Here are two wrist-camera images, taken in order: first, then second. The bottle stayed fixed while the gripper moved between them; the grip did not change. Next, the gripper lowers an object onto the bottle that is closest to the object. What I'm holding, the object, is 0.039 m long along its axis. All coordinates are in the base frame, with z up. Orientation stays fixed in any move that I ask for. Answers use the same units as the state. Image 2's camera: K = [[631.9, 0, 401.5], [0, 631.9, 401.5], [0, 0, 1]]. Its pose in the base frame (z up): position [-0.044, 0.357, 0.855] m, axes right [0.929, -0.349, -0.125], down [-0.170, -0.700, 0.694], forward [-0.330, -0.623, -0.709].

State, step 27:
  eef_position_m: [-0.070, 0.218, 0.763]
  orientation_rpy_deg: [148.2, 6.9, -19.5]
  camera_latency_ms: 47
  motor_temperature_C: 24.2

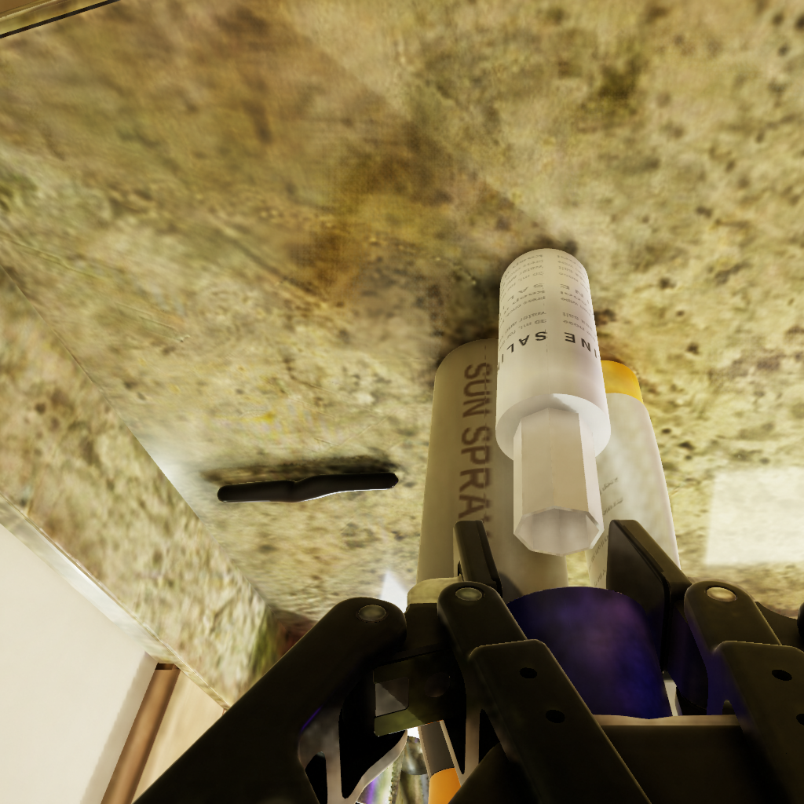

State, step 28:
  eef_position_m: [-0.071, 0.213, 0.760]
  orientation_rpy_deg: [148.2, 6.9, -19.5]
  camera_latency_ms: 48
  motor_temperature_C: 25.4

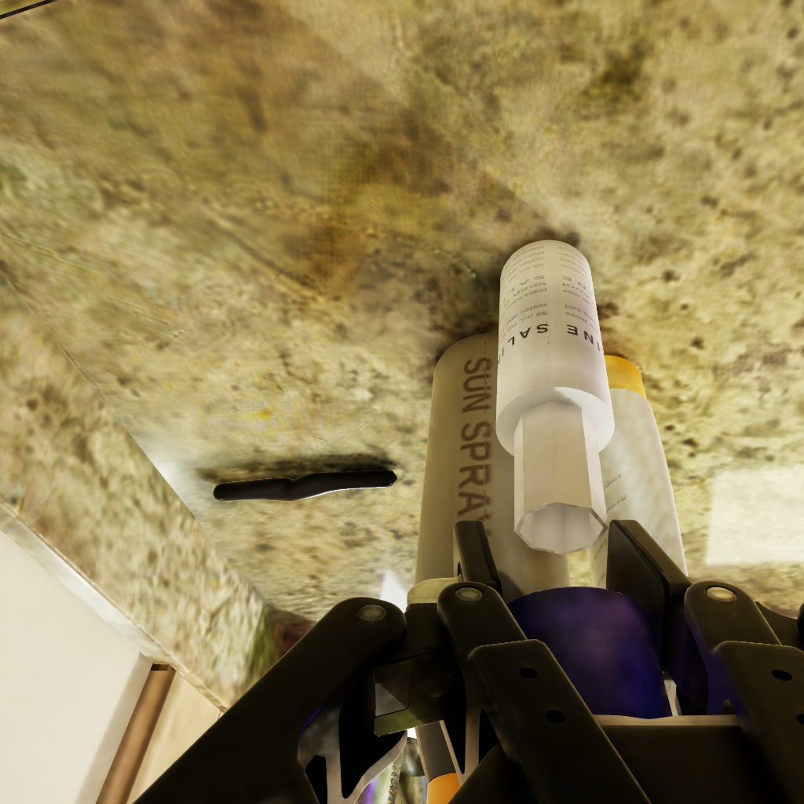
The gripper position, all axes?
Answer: [-0.071, 0.213, 0.760]
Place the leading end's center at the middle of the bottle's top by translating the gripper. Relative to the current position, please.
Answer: [0.000, -0.004, -0.029]
